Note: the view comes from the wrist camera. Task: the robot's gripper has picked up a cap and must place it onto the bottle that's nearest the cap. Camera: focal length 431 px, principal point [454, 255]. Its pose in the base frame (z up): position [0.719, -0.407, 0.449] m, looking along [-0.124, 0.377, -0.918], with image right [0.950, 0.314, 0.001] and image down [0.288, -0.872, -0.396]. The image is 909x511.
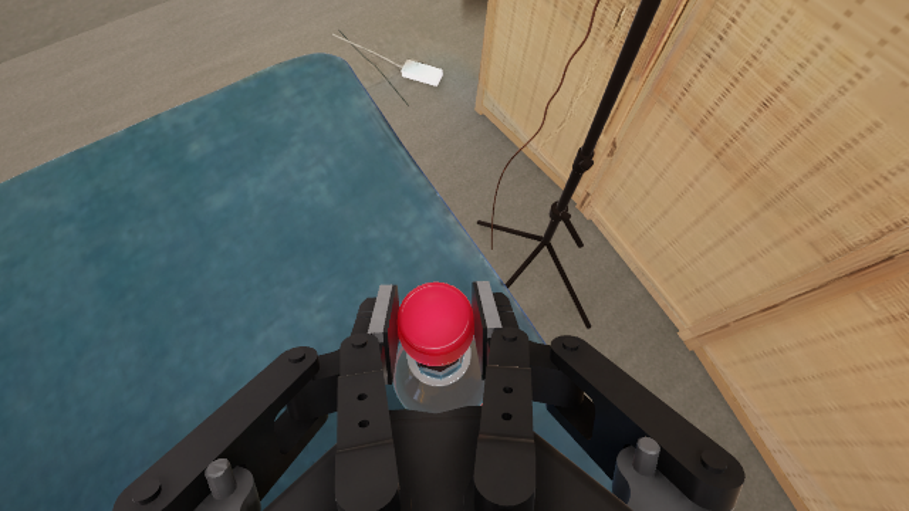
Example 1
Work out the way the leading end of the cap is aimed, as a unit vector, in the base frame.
[-0.01, -0.03, -1.00]

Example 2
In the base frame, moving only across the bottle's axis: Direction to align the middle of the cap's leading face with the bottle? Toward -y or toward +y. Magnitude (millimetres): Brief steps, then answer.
Move to the right ≈ 0.0 mm, along [0.95, 0.31, 0.00]
Move toward the bottom of the picture ≈ 3.7 mm, along [0.31, -0.95, 0.00]
y: 0.0 × 0.31 + 3.7 × -0.95 = -3.5 mm
Final answer: -y, 3.5 mm

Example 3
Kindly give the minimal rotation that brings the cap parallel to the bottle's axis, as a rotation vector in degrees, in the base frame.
[2, 0, 0]

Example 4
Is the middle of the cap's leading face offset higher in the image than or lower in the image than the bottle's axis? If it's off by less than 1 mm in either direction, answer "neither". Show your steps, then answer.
Leading end at [436, 328], bottle at [437, 345]
Gap along the axis ≈ 18.3 mm
Pushed straight on, it lands at [437, 337]
Its miss has a component of 8.0 px toward the top of the picture
Scale that way ≈ 2.17 px/mm
Offset = 8.0 / 2.17 = 3.7 mm
Final answer: higher

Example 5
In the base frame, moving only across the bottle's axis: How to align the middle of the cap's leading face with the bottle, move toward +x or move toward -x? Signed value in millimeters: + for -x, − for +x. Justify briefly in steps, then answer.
Move to the right ≈ 0.0 mm, along [0.95, 0.31, 0.00]
Move toward the bottom of the picture ≈ 3.7 mm, along [0.31, -0.95, 0.00]
x: 0.0 × 0.95 + 3.7 × 0.31 = 1.1 mm
Final answer: -1.1
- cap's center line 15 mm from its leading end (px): [435, 317]
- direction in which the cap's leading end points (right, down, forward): [-0.02, 0.42, 0.91]
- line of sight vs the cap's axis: 15°
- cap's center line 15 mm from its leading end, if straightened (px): [434, 318]
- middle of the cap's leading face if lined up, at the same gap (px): [436, 336]
